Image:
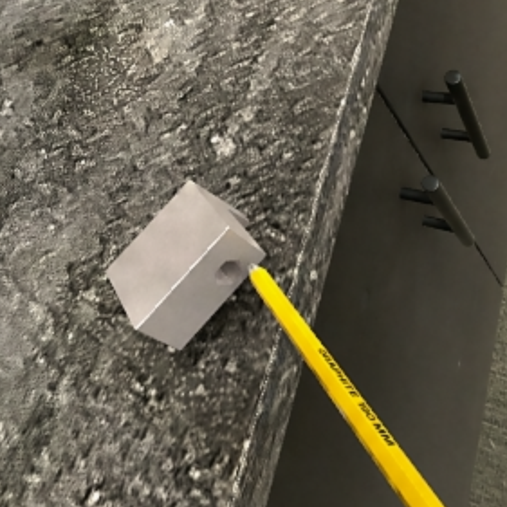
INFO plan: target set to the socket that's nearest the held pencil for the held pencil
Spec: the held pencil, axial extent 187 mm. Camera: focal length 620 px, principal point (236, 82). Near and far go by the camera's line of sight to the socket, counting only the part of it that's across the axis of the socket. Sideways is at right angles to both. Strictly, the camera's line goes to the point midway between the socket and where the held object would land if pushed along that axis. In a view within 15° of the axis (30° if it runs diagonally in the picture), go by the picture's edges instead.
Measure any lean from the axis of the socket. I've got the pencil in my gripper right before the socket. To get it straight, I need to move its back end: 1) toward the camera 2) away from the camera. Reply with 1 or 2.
2
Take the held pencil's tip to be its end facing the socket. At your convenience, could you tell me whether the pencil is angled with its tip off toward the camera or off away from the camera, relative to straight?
Away
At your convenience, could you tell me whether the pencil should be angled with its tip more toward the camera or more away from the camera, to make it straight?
Toward
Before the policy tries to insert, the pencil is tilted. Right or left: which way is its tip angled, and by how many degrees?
Right, 2 degrees
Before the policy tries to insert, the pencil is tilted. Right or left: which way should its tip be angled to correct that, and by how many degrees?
Left, 2 degrees
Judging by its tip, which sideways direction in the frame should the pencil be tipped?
Left
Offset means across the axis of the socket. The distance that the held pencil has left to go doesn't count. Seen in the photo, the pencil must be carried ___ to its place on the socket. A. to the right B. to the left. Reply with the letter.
B
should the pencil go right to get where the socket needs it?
no
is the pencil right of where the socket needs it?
yes
